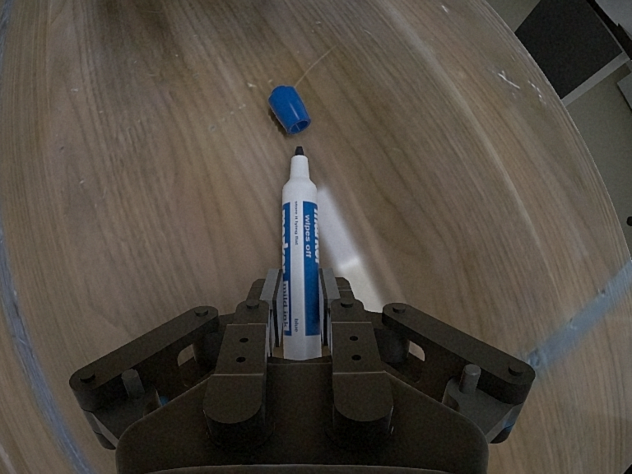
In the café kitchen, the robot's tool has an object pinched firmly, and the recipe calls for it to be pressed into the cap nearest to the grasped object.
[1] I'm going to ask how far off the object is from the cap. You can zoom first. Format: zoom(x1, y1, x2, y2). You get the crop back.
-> zoom(240, 110, 340, 210)
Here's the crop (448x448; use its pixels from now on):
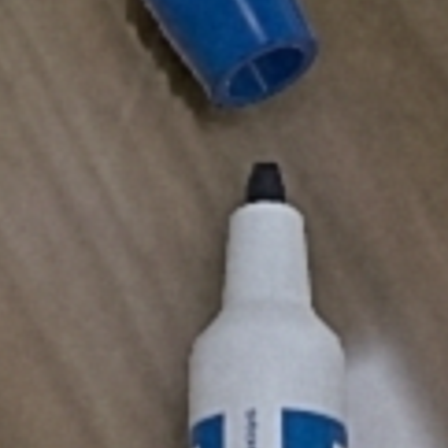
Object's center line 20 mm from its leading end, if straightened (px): (335, 293)
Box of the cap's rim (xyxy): [228, 48, 303, 98]
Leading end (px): (261, 158)

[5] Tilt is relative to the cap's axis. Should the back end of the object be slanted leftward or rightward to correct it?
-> It should be slanted rightward.

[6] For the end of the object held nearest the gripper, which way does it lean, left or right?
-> left

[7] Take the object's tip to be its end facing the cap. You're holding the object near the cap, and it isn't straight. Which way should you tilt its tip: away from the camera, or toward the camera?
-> toward
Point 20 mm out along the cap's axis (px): (338, 202)

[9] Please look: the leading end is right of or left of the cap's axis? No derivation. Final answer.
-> Left

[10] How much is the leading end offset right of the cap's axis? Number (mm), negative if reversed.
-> -6
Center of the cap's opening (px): (266, 73)
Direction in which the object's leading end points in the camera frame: [-0.02, -0.97, 0.22]
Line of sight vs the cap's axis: 65°
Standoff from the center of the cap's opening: 11 mm
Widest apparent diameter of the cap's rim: 84 px
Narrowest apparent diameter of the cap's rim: 34 px
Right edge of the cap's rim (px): (303, 53)
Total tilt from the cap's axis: 26°
